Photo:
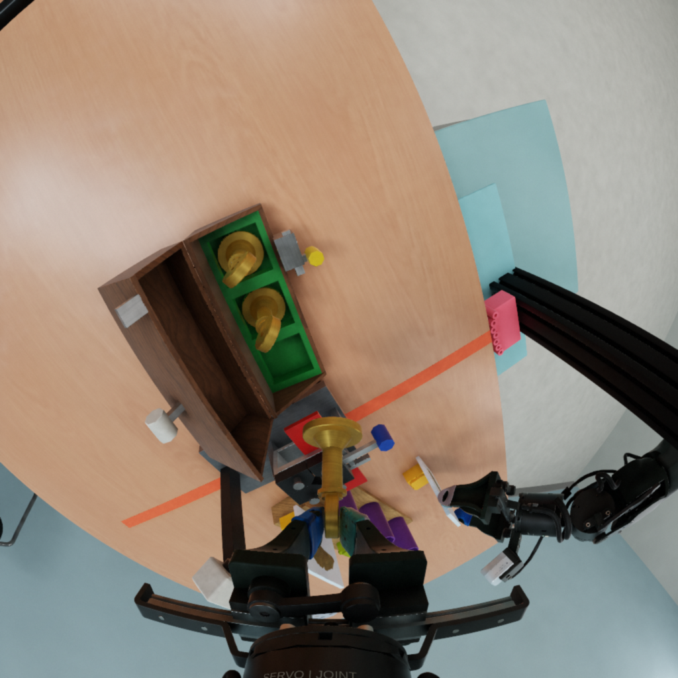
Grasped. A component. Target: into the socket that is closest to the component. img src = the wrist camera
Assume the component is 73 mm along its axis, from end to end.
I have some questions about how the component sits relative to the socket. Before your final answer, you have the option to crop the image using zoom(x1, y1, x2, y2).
zoom(120, 240, 470, 590)
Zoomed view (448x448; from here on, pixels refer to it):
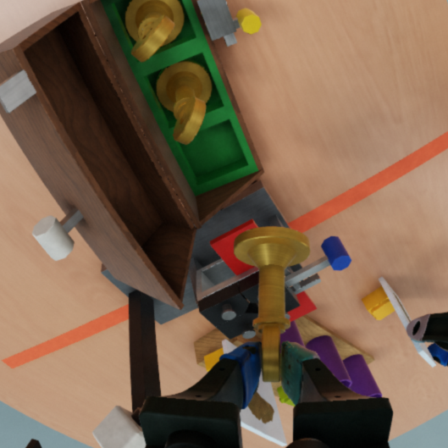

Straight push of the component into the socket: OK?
No. Swing the component's rear end 18° right and 19° to the near side, pivoting on its leading end. Shift the component 18.3 mm left and 3.1 mm to the far side. Then guide it straight in.
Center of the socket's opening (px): (212, 153)
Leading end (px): (272, 243)
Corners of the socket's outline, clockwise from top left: (174, 141), (229, 118), (248, 165), (197, 185)
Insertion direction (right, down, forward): [-0.26, -0.44, 0.86]
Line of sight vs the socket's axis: 30°
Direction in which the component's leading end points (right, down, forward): [0.00, -0.75, 0.66]
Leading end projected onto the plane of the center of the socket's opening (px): (235, 143)
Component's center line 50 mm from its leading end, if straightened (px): (299, 315)
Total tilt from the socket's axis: 26°
